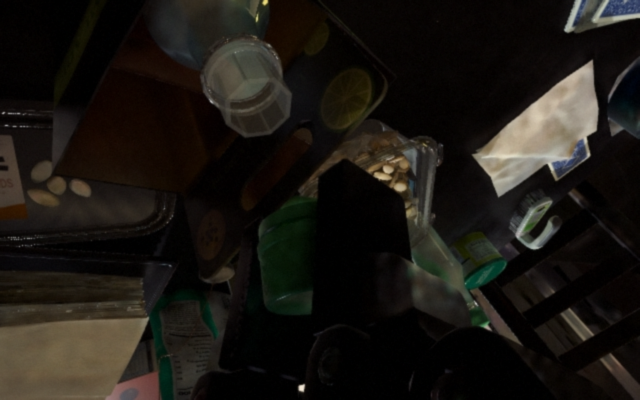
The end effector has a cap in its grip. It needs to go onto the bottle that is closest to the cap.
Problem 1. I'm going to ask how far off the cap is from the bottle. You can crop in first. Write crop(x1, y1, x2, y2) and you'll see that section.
crop(150, 10, 490, 350)
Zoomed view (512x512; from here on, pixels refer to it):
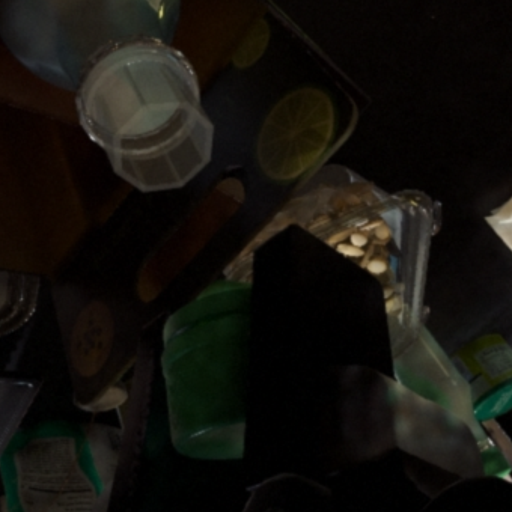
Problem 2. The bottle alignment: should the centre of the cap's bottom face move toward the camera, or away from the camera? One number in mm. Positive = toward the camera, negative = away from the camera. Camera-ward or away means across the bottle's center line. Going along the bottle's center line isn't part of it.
7.8
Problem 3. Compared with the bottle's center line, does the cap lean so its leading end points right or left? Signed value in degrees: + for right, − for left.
16
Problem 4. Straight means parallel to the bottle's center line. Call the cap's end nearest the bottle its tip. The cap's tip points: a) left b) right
b
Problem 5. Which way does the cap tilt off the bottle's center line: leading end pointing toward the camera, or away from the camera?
Toward
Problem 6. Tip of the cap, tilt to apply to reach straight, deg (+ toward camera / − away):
-8°
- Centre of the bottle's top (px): (164, 149)
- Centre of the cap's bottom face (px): (240, 323)
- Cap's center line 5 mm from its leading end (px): (244, 351)
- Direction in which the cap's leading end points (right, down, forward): [-0.15, -0.87, 0.47]
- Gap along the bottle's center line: 38.7 mm
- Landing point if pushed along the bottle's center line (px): (170, 181)
